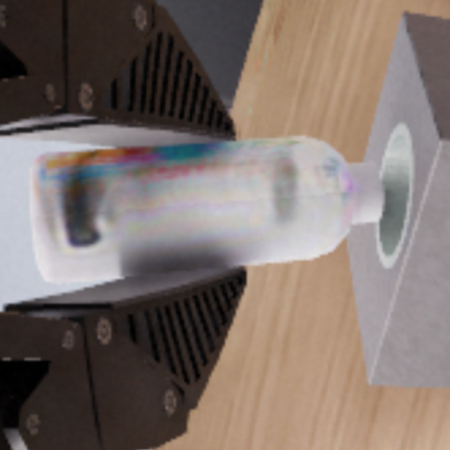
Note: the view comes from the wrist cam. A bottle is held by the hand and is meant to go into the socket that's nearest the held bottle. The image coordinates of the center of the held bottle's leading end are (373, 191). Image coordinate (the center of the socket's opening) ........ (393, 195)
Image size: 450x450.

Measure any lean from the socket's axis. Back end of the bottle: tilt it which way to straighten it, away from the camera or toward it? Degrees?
Away from the camera, 6.3°
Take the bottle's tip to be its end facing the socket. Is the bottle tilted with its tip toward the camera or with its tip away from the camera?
It's tilted 6.3° with its tip away from the camera.
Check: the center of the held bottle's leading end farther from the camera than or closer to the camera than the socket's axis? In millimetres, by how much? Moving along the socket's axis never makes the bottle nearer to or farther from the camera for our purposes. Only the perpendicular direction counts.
Hard to tell from this view: somewhere between 10.0 mm closer and 3.0 mm farther. I'd look again from closer, or from another side.
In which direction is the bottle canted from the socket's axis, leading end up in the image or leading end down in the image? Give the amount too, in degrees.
10.4° up
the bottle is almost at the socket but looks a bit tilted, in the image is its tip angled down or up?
its tip is angled up.
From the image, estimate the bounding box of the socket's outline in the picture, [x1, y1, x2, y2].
[378, 134, 409, 256]
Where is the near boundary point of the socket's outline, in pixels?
(408, 197)
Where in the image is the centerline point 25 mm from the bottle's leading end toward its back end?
(280, 199)
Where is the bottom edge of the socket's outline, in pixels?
(387, 256)
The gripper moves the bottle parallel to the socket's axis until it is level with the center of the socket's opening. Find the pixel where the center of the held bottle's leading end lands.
(394, 194)
